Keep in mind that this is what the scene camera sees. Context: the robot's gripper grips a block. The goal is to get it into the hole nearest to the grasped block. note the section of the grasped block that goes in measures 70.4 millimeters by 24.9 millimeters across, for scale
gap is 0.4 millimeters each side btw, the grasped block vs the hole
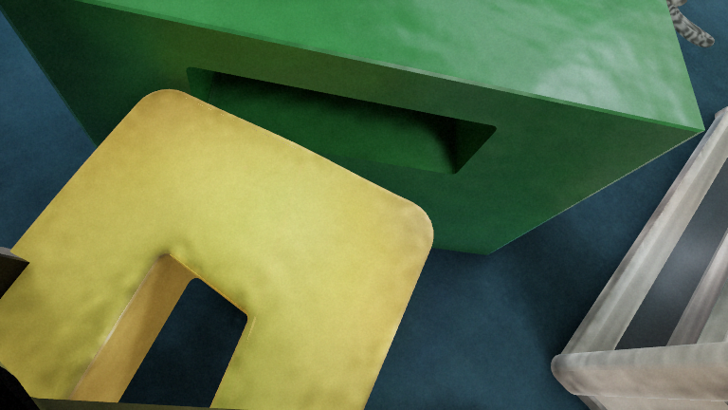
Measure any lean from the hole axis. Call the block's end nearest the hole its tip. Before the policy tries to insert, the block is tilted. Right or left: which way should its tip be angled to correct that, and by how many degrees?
Left, 20 degrees
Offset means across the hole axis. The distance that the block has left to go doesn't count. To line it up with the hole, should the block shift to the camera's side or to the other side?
the camera's side
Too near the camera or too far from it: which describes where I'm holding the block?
Too far from it.
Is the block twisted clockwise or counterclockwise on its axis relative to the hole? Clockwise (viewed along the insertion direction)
counterclockwise
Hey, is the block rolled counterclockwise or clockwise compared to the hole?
counterclockwise
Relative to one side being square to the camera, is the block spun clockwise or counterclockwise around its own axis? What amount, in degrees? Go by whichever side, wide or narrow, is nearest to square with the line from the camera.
counterclockwise, 14 deg
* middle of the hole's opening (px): x=342, y=129
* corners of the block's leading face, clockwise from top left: x=168, y=81, x=426, y=201, x=402, y=235, x=196, y=138
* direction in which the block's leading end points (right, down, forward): [0.41, -0.83, 0.37]
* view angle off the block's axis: 68 deg
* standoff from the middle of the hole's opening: 10.8 mm
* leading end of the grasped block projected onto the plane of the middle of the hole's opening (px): x=302, y=128
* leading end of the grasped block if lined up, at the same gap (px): x=338, y=167
